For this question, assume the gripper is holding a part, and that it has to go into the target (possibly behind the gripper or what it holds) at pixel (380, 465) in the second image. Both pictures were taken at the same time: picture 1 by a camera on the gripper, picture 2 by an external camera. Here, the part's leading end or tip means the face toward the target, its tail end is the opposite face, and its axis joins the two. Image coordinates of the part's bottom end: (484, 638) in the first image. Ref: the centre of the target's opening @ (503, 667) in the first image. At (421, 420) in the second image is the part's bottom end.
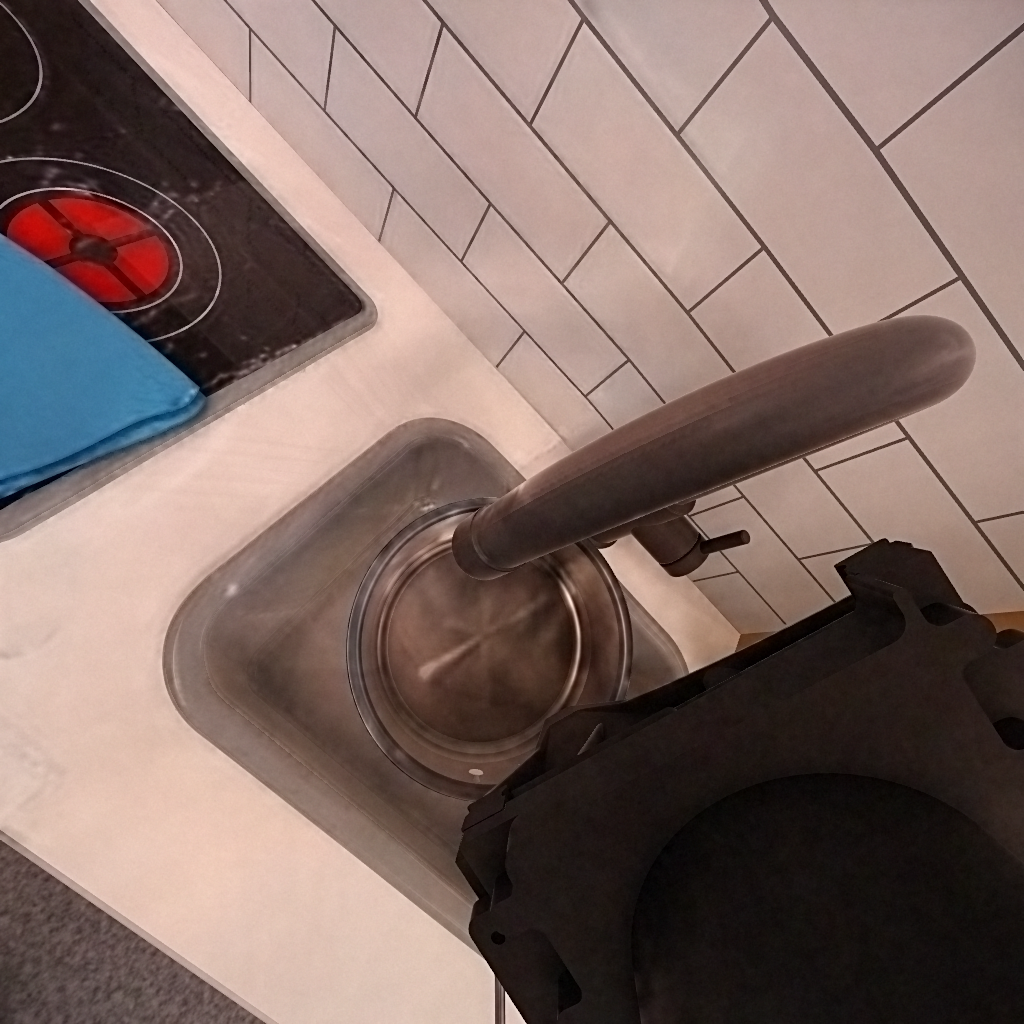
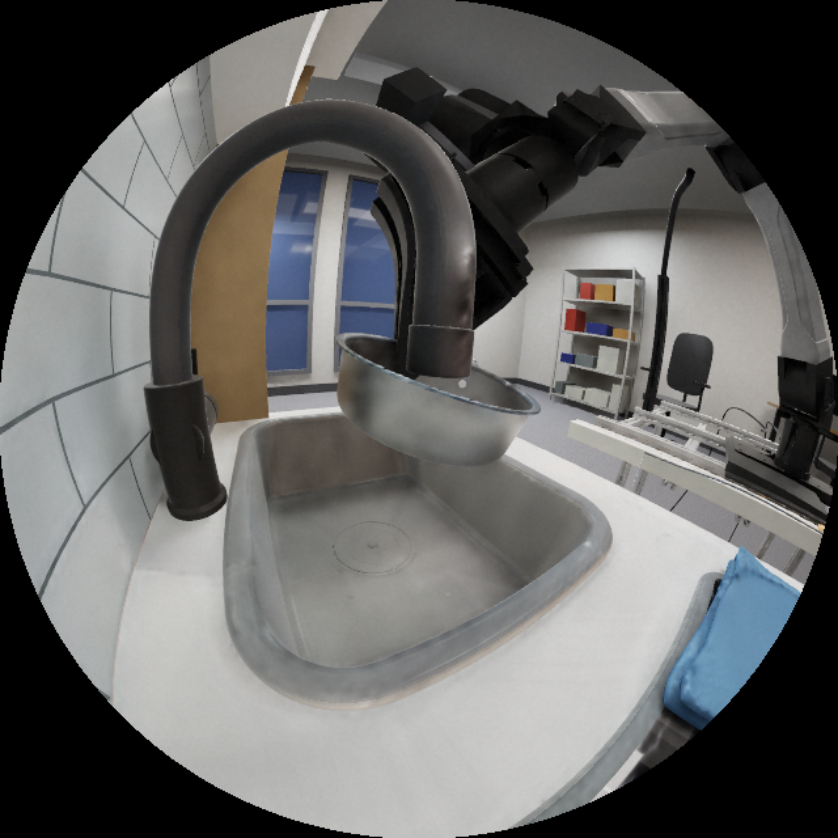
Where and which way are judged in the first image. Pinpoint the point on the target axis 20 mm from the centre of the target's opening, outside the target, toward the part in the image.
(523, 667)
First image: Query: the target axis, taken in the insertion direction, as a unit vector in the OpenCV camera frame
[-0.48, 0.30, 0.82]
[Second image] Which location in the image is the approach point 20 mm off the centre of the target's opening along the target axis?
(381, 435)
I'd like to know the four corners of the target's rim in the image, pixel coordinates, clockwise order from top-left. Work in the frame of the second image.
(249, 422), (411, 407), (613, 520), (268, 691)
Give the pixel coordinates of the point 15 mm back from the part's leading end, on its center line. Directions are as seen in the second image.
(431, 393)
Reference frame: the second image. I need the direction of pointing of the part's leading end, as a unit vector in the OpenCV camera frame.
[-0.31, 0.88, 0.35]
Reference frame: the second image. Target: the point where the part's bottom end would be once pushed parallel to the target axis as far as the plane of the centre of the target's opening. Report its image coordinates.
(417, 485)
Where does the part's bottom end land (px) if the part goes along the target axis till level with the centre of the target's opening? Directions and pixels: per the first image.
(450, 643)
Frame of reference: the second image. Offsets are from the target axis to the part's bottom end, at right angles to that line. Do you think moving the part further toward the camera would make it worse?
Yes
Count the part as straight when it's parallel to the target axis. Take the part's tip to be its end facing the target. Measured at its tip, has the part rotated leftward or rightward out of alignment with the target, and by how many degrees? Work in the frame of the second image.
Leftward, 14°
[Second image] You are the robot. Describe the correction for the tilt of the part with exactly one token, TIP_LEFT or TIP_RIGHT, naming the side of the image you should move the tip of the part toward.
TIP_RIGHT
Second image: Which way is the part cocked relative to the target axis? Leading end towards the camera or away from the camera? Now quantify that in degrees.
4° away
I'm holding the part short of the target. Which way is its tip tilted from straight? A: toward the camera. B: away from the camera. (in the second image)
B
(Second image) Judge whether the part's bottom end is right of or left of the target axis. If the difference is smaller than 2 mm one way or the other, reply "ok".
right
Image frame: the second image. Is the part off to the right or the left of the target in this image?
The right
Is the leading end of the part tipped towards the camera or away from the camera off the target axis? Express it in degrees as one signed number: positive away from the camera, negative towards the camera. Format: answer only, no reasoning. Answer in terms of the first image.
+15
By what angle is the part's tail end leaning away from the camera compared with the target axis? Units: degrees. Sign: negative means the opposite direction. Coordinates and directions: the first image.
-15
